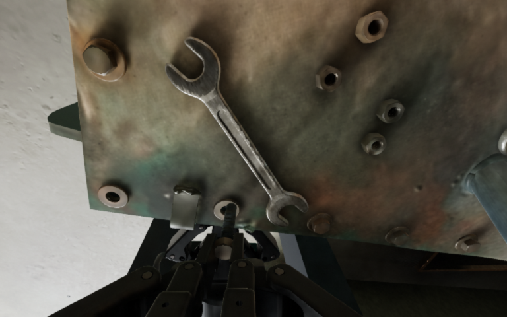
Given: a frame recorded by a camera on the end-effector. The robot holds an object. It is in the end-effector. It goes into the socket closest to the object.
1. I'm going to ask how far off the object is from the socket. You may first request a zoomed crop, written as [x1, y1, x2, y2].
[160, 150, 260, 250]
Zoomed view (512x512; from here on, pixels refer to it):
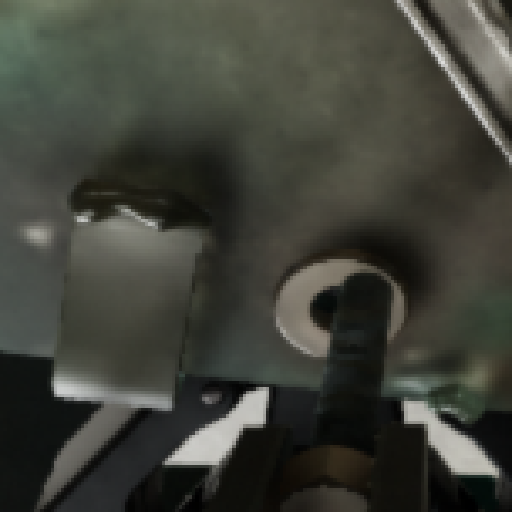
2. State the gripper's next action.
Swing the object's back end 5° right, pivoting on its leading end. Shift the object 4.2 mm left and 7.0 mm away from the camera. Then push it straight in.
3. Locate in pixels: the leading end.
x=367, y=289
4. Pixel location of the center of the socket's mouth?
x=341, y=310
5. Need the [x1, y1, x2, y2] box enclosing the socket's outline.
[309, 285, 374, 334]
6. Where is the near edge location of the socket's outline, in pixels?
x=342, y=284
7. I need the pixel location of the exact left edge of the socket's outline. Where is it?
x=309, y=309
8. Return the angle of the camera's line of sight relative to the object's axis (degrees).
40°
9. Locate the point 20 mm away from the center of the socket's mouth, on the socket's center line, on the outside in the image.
x=336, y=397
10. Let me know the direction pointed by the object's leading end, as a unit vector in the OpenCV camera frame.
[0.02, -0.46, 0.89]
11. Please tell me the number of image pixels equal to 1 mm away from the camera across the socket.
4.5
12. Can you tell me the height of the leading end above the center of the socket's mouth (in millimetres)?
2.7 mm
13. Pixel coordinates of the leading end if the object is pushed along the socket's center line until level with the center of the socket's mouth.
x=367, y=279
